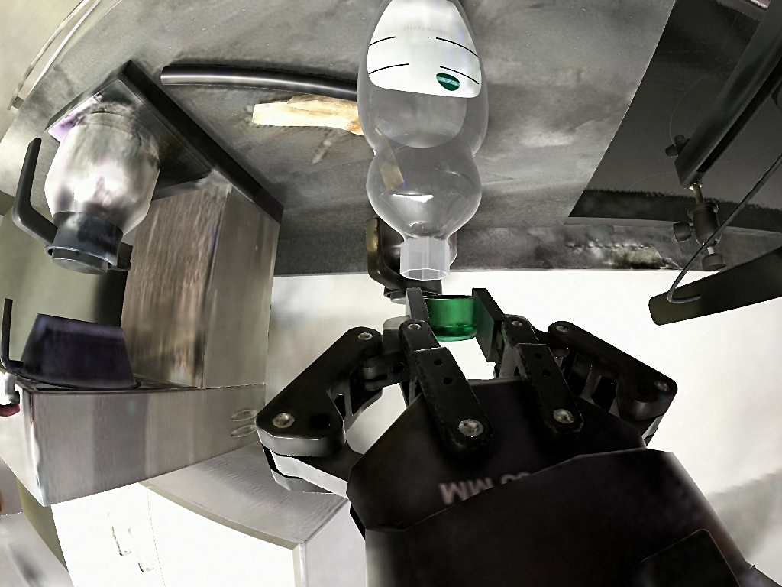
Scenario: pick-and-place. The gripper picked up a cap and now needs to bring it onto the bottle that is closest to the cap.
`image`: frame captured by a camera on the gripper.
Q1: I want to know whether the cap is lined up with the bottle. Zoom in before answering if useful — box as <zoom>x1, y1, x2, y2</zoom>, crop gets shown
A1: <zoom>370, 210, 530, 370</zoom>
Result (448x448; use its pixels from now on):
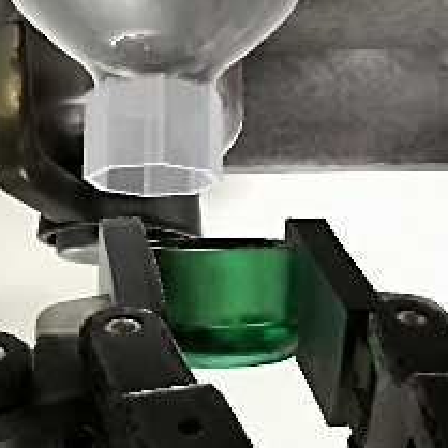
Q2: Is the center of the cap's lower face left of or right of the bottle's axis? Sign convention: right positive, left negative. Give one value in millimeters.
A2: 11.5
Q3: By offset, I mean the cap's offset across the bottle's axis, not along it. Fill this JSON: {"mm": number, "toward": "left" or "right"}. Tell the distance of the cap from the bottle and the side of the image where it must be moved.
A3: {"mm": 11.5, "toward": "left"}
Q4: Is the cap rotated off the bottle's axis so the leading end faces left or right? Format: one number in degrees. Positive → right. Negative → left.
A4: -1
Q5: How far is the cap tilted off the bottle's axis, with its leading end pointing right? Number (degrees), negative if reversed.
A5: -1
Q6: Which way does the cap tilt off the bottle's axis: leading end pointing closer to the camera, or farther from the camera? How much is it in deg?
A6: 14 degrees closer
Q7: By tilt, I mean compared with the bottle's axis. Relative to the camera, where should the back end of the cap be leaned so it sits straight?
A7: Toward the camera
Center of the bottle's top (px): (153, 181)
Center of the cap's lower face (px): (216, 242)
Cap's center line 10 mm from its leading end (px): (216, 298)
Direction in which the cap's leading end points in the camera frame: [-0.02, -1.00, -0.05]
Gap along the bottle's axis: 11.2 mm
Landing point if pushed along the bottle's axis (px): (216, 181)
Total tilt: 14 degrees
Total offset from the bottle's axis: 11.5 mm
